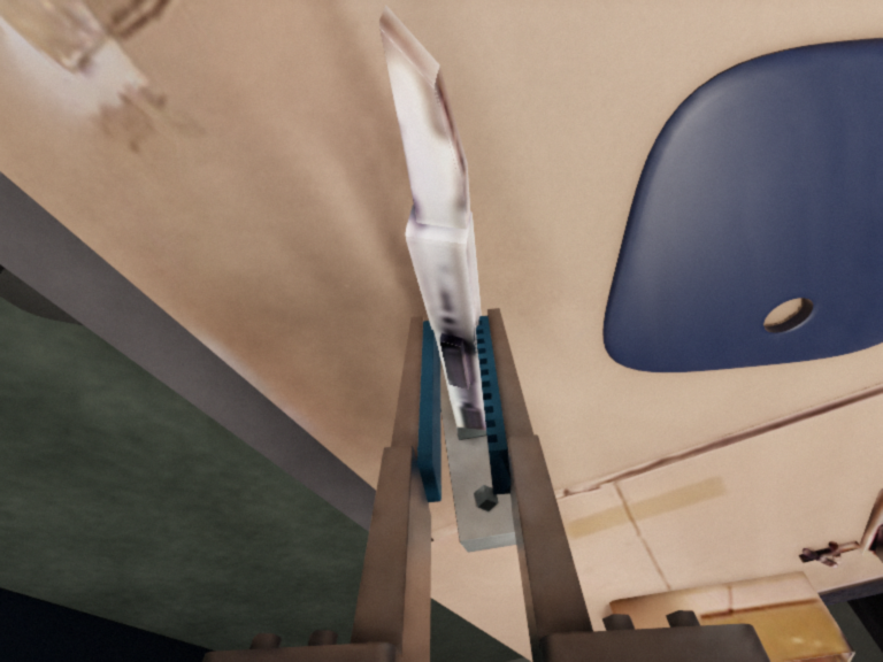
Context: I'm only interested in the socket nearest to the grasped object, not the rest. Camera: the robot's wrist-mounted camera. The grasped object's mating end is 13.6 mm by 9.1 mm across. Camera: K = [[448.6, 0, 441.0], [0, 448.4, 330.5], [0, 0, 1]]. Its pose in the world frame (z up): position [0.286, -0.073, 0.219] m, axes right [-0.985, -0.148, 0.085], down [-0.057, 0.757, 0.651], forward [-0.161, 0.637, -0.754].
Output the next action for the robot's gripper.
Turn the grasped object 17° counterclockwise, as seen from its rear end. Then slide it straight in.
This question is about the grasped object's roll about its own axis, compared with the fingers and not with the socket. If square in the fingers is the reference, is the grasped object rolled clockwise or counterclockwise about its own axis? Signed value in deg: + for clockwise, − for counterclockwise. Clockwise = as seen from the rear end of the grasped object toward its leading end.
+13
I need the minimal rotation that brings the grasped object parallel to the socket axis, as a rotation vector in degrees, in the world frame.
[1, 0, 1]
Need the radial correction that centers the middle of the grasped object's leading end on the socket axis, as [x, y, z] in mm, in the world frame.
[0.5, 0.3, 0.3]
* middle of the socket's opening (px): [473, 426]
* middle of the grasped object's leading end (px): [473, 420]
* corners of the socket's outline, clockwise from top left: [454, 417], [487, 411], [492, 434], [458, 440]
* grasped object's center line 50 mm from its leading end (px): [466, 372]
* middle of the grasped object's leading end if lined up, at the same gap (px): [472, 421]
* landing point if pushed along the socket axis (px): [474, 425]
